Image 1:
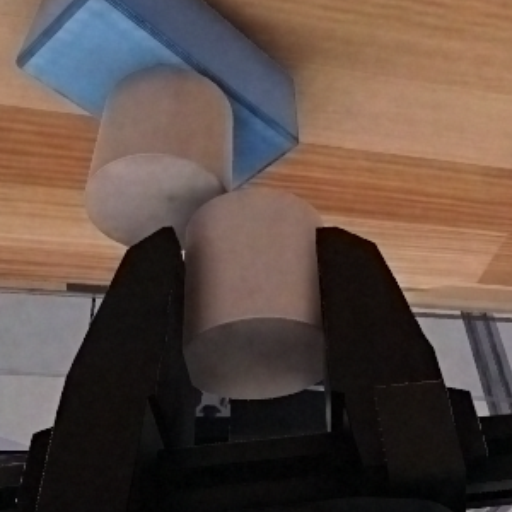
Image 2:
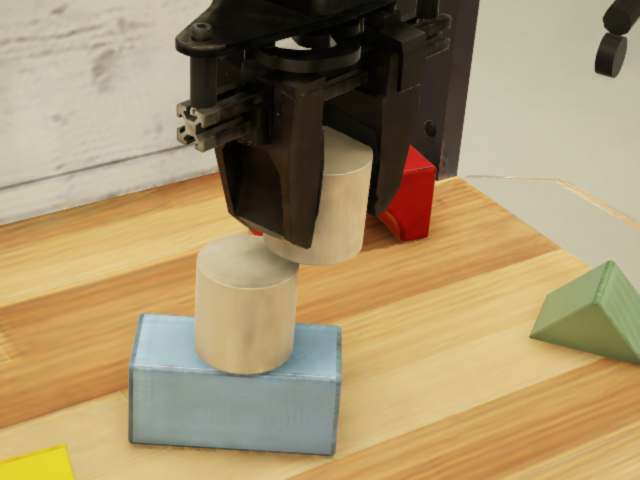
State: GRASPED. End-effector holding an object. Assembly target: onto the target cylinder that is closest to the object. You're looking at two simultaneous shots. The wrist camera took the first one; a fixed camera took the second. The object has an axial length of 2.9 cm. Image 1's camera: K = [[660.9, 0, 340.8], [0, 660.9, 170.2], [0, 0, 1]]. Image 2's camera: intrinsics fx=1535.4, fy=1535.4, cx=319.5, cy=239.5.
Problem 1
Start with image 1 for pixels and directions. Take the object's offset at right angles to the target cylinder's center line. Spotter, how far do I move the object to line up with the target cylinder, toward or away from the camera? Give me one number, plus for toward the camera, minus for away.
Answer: +4 mm
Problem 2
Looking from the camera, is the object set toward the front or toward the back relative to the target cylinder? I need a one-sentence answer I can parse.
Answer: It is set toward the back.
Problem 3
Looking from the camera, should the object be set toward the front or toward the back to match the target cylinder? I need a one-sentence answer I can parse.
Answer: It should be set toward the front.
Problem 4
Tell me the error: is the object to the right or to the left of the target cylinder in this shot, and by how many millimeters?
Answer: To the right, 20 millimeters
